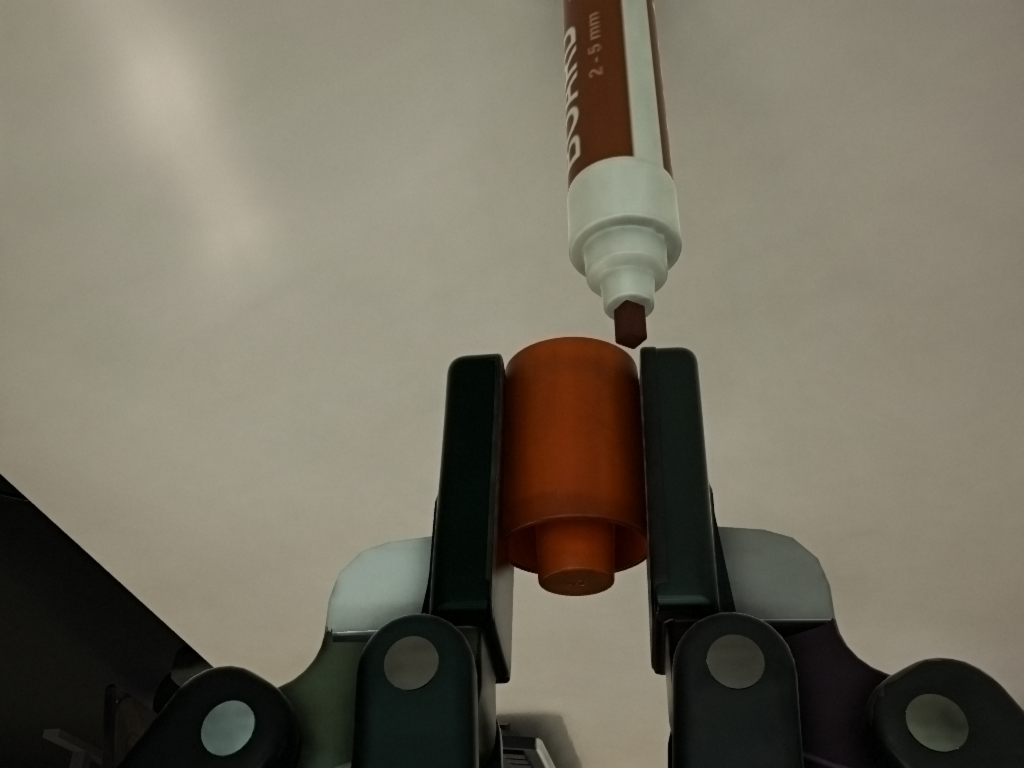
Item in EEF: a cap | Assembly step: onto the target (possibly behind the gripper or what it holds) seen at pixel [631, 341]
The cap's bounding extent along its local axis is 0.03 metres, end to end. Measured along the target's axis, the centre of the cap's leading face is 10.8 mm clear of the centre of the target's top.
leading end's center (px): [570, 372]
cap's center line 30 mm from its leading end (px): [576, 582]
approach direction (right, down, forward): [0.01, -0.85, 0.53]
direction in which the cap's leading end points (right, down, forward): [0.01, -0.85, 0.53]
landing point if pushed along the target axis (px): [568, 308]
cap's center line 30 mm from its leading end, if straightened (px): [576, 582]
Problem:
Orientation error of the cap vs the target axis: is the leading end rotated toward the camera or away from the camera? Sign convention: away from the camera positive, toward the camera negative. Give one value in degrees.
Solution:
0
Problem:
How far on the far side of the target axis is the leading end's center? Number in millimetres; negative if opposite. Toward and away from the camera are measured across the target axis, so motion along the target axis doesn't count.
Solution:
-9.1
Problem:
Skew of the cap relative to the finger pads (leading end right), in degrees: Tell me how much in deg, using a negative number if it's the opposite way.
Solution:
-1
